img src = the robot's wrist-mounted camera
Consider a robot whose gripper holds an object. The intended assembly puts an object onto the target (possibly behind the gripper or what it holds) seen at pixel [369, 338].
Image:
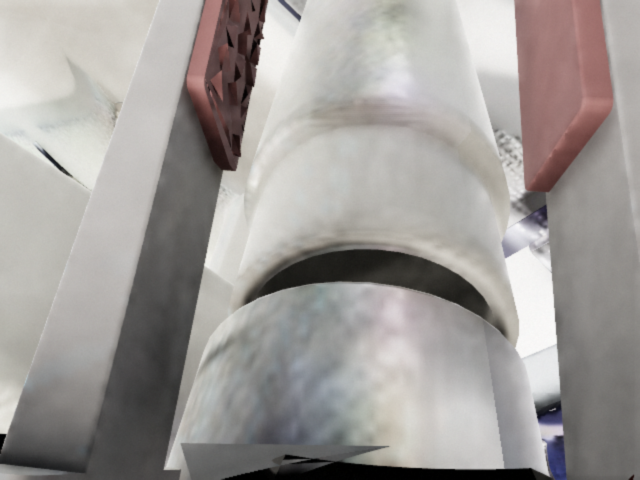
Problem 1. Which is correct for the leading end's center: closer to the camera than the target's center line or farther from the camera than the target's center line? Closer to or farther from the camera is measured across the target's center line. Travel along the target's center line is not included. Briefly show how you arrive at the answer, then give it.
Leading end at (360, 389), target at (369, 338)
Gap along the axis ≈ 2.9 mm
Pushed straight on, it lands at (361, 377)
Its miss has a component of 38.9 px farther from the camera
Scale that way ≈ 3.02 px/mm
Offset = 38.9 / 3.02 = 12.9 mm
So: Farther
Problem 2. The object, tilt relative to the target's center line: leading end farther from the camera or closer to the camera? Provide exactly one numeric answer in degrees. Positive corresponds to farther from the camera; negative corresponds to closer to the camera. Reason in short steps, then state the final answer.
If it were straight, the object would be seen about 58° from end-on
It's seen about 58° from end-on
Its tail end leans 58 - 58 = 0°
So: 0
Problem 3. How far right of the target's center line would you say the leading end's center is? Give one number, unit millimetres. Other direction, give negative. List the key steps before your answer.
Leading end at (360, 389), target at (369, 338)
Gap along the axis ≈ 2.9 mm
Pushed straight on, it lands at (361, 377)
Its miss has a component of 6.5 px left
Scale that way ≈ 5.13 px/mm
Offset = 6.5 / 5.13 = 1.3 mm
So: -1.3
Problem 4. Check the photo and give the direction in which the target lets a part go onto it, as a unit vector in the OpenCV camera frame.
[0.10, -0.67, 0.74]
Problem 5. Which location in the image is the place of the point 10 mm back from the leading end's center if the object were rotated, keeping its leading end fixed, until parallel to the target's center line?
(358, 436)
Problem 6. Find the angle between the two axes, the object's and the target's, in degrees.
1 degree
